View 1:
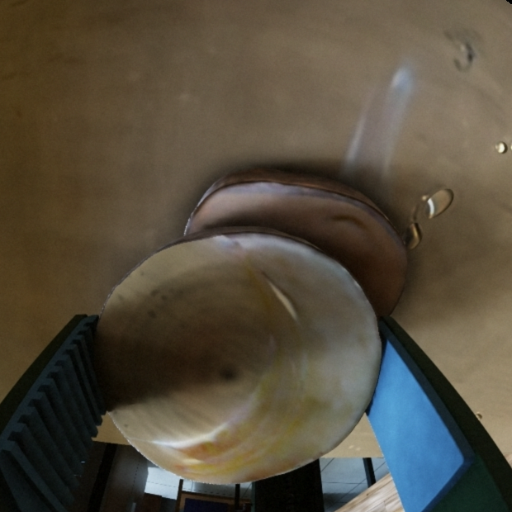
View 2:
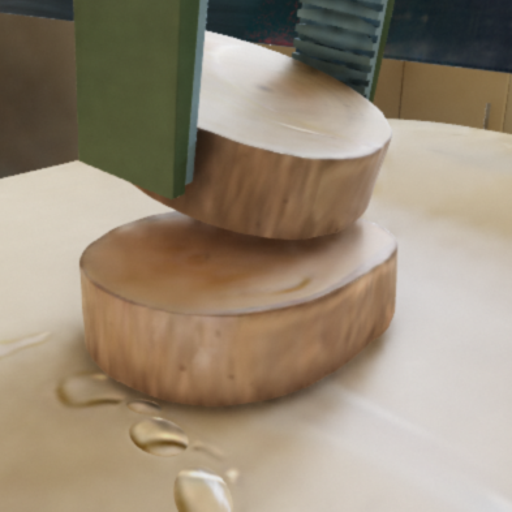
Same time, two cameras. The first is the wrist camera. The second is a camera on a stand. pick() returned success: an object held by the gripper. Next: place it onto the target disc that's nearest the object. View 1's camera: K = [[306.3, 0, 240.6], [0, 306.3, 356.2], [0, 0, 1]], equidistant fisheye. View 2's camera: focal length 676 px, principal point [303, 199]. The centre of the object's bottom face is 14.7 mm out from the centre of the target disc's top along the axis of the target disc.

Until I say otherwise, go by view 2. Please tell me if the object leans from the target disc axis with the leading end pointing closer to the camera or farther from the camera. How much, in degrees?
11° farther
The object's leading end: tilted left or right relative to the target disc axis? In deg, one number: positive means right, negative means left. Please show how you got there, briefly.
Leading end at [231, 154]
10 mm back along its center line: [242, 117]
If it were straight, that would be at [232, 113]
The difference has a component of 10.8 px right
At about 4.2 px/mm, that's 10.8 / 4.2 = 2.6 mm
Its tail end leans asin(2.6 / 10) = 15° that way, so its leading end points left
So: -15
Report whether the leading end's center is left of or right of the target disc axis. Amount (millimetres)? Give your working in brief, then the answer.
Leading end at [231, 154], target disc at [249, 246]
Gap along the axis ≈ 14.7 mm
Pushed straight on, it lands at [230, 211]
Its miss has a component of 20.5 px left
Scale that way ≈ 4.29 px/mm
Offset = 20.5 / 4.29 = 4.8 mm
So: 4.8 mm left
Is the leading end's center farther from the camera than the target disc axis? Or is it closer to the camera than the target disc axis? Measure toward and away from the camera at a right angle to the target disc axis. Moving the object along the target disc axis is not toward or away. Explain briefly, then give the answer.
View 2: leading end at [231, 154], target disc at [249, 246]
View 1: leading end at [237, 351], target disc at [299, 276]
Let g be the gap along the axis, d the offset away from view 2's camera, and s the offset to the right in view 2
s ≈ -4.8 mm
In view 2 it looks 22.4 mm out along the axis: 0.93 g + 0.36 d + 0.01 s = 22.4
In view 1 it looks -22.3 mm across the axis (right is positive): -0.97 d - 0.26 s = -22.3
Solving: g = 14.7 mm, d = 24.3 mm
So: Farther
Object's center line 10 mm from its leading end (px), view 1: [236, 367]
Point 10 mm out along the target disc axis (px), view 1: [304, 293]
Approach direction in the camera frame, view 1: [0.04, -0.68, 0.73]
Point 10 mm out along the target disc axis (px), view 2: [251, 202]
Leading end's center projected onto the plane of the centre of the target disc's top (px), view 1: [239, 321]
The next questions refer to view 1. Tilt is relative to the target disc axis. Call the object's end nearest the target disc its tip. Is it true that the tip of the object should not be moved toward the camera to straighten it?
No
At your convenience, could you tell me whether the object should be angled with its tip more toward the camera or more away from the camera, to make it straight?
Toward
